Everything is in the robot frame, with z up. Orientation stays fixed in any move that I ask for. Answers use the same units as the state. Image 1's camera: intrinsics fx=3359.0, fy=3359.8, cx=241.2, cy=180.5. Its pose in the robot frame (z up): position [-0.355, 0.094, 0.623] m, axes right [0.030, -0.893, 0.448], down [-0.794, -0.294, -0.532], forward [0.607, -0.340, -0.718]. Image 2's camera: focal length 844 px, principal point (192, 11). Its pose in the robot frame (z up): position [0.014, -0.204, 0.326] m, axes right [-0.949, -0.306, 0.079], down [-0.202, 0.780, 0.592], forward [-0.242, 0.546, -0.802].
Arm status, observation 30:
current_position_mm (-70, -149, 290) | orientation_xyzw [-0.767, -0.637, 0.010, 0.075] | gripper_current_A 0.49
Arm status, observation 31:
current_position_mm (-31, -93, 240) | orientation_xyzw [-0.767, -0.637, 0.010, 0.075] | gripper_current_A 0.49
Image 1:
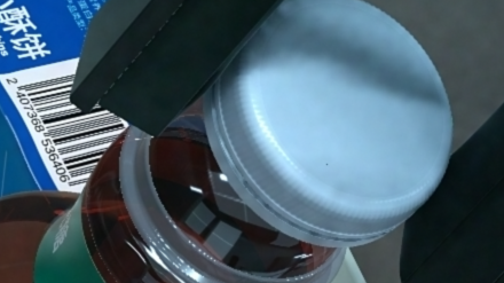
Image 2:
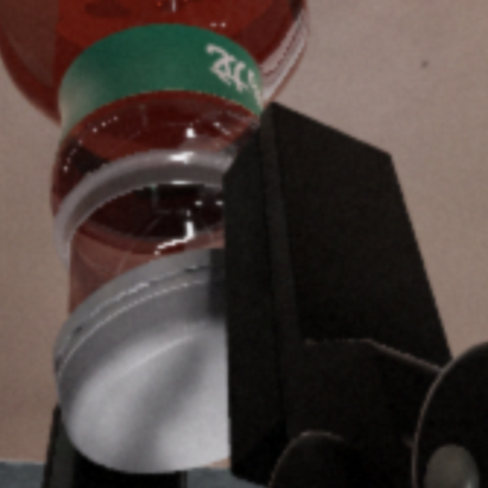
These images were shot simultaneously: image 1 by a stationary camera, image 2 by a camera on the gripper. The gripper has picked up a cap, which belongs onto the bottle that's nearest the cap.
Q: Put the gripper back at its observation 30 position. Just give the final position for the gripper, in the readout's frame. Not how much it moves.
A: (-70, -149, 290)
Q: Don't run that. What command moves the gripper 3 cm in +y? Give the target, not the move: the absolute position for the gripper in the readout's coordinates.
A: (-31, -63, 240)
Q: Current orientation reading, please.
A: [-0.767, -0.637, 0.010, 0.075]
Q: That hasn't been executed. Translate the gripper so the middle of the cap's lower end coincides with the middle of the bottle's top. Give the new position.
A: (-32, -90, 233)
